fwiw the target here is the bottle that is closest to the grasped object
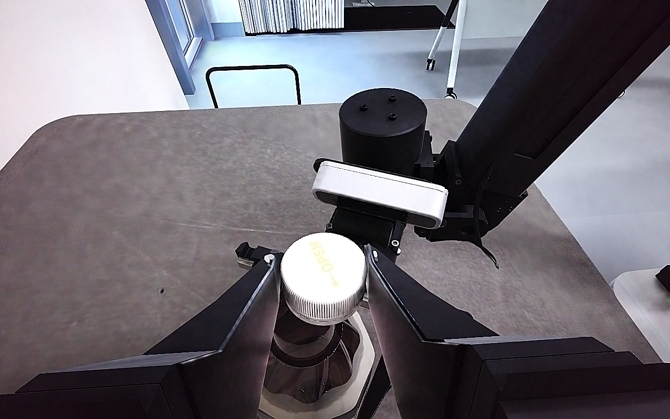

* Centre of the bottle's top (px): (301, 311)
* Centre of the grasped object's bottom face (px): (324, 287)
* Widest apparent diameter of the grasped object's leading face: 80 px
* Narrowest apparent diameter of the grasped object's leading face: 70 px
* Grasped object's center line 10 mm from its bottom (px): (324, 272)
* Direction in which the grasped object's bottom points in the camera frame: [-0.01, 0.71, 0.70]
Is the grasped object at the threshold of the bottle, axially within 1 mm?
No
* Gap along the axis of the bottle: 5.2 mm
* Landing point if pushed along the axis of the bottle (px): (324, 294)
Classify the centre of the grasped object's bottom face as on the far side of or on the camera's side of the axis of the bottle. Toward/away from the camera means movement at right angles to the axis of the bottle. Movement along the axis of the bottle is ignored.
Far side
